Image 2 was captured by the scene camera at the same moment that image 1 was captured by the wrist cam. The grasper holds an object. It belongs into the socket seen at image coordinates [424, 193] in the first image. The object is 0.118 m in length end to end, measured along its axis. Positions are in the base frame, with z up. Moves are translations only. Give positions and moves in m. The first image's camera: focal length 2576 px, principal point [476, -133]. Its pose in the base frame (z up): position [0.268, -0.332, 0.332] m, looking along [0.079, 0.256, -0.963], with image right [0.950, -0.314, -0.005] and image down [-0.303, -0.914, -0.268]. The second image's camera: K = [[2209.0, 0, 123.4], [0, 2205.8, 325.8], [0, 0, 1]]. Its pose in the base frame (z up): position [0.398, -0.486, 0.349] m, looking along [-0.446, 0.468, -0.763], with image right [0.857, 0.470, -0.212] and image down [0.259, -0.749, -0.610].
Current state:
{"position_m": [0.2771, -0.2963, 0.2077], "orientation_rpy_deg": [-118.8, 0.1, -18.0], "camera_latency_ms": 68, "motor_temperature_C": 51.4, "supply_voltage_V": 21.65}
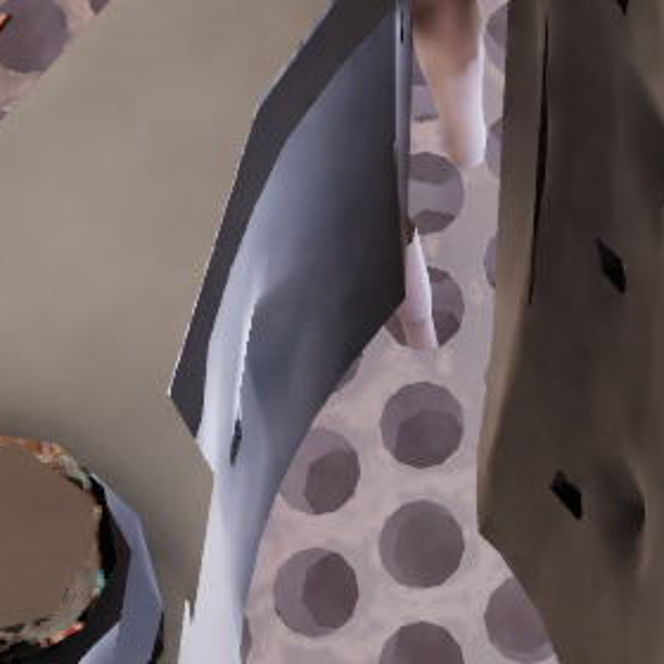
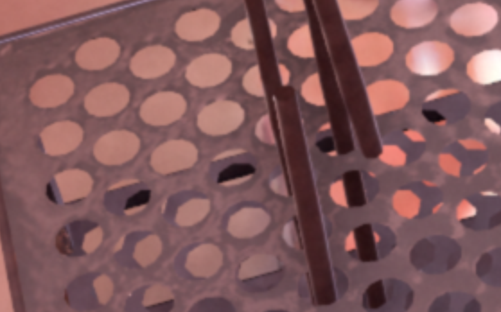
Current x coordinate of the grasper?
0.2771 m
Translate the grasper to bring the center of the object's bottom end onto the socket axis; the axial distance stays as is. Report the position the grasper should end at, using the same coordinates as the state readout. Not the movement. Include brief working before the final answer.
Now at [0.2771, -0.2963, 0.2077]
Move by [-0.0042, 0.0012, 0.0000]
x: 0.2771 - 0.0042 = 0.2729
y: -0.2963 + 0.0012 = -0.2951
z: 0.2077 + 0.0000 = 0.2077
So: [0.2729, -0.2951, 0.2077]
